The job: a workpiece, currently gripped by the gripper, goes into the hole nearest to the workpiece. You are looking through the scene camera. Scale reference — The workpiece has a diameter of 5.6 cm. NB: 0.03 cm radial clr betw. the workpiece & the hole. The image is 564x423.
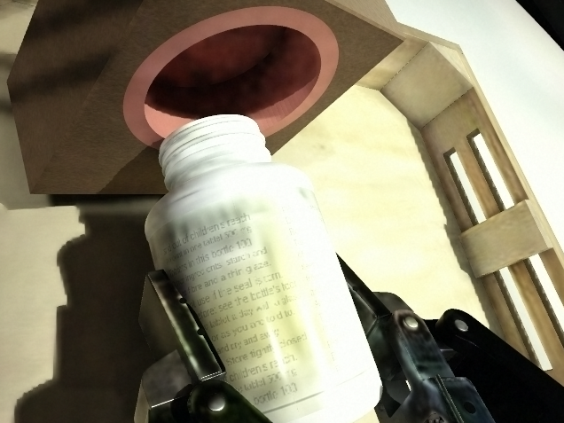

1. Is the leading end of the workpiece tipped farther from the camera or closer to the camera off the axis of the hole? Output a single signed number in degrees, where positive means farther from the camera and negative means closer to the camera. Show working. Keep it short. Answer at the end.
If it were straight, the workpiece would be seen about 61° from end-on
It's seen about 65° from end-on
Its back end leans 65 - 61 = 4° farther from the camera, so its leading end points closer to the camera
So: -4

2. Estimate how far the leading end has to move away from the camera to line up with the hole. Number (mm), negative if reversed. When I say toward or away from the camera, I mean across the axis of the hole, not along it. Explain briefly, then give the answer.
Leading end at (210, 140), hole at (236, 94)
Gap along the axis ≈ 2.5 mm
Pushed straight in, it lands at (208, 134)
Its miss has a component of 27.8 px farther from the camera
Scale that way ≈ 1.64 px/mm
Offset = 27.8 / 1.64 = 17.0 mm
So: -17.0

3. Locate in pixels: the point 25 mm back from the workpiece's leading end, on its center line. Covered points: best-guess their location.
(230, 207)

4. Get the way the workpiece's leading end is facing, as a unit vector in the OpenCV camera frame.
[-0.31, -0.92, 0.24]

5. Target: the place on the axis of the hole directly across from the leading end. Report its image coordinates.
(239, 101)

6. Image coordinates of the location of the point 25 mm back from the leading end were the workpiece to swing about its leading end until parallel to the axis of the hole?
(233, 205)
